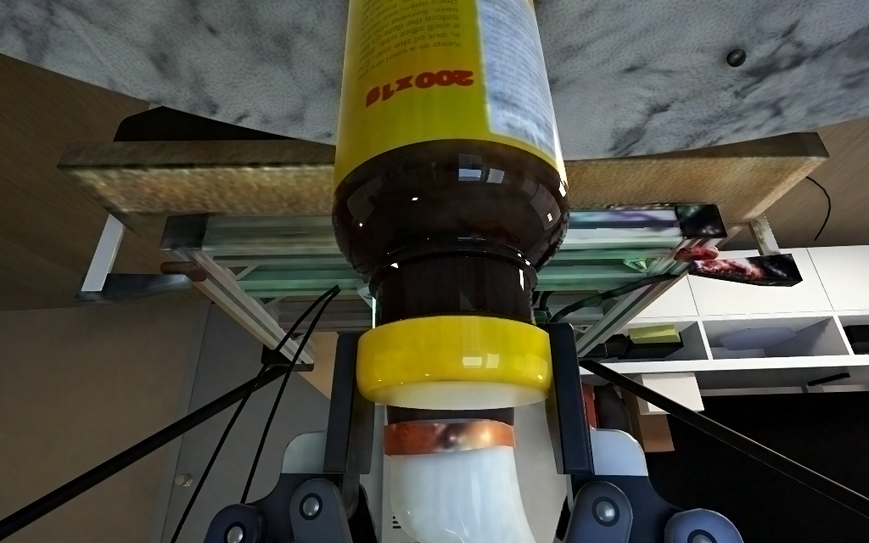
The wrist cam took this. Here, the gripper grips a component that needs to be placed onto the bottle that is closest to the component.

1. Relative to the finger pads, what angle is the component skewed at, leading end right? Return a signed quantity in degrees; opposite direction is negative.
0
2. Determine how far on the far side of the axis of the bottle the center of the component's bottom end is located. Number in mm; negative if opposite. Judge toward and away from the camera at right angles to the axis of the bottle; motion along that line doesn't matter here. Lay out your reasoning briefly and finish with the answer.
Leading end at (454, 346), bottle at (454, 338)
Gap along the axis ≈ 3.5 mm
Pushed straight on, it lands at (454, 334)
Its miss has a component of 3.7 px toward the camera
Scale that way ≈ 0.95 px/mm
Offset = 3.7 / 0.95 = 3.9 mm
=> -3.9
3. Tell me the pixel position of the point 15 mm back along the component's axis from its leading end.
(455, 398)
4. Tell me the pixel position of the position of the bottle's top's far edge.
(455, 357)
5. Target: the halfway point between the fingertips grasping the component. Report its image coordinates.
(454, 325)
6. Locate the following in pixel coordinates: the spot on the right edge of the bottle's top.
(536, 335)
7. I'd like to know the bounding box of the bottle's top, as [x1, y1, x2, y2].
[375, 311, 536, 357]
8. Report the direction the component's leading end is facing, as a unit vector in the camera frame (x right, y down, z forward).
[0.01, -0.91, 0.42]
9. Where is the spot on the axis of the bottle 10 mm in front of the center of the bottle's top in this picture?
(456, 371)
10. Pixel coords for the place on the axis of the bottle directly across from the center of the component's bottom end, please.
(455, 349)
